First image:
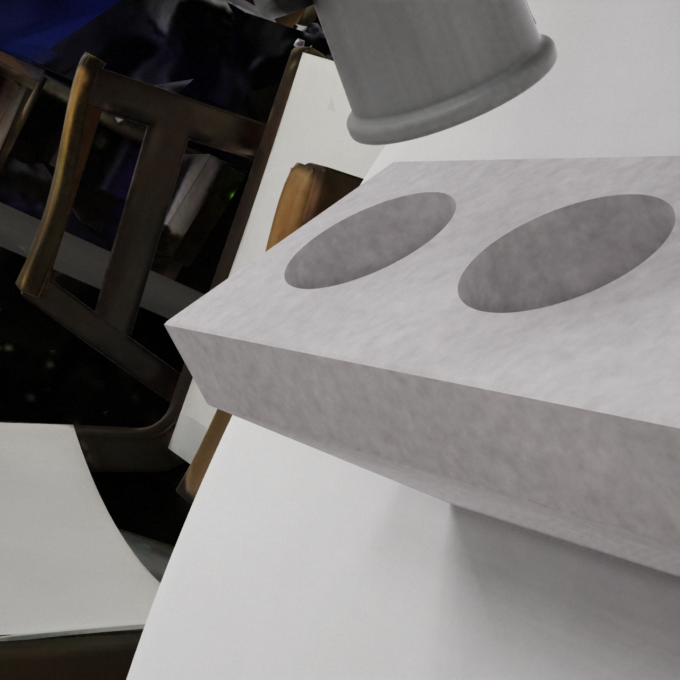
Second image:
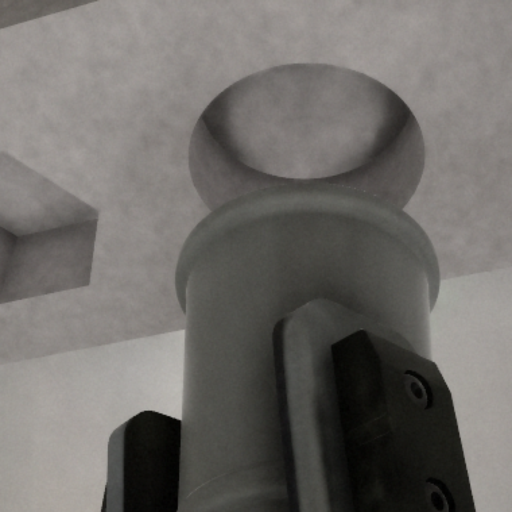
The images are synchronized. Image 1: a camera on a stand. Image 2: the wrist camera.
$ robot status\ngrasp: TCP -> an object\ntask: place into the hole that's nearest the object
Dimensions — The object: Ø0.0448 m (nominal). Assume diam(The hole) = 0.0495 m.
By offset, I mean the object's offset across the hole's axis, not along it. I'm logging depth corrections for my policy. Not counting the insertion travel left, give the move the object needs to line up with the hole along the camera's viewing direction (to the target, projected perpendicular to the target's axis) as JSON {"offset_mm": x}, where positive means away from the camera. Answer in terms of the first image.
{"offset_mm": 3.9}
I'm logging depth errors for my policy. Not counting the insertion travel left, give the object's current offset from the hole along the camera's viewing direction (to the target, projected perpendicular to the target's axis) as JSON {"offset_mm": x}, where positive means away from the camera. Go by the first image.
{"offset_mm": -3.9}
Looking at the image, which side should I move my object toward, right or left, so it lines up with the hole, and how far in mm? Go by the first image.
Right, 9.1 mm
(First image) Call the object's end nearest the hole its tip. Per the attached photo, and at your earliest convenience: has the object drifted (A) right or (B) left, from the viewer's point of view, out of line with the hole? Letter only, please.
B
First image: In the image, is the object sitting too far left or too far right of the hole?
Left
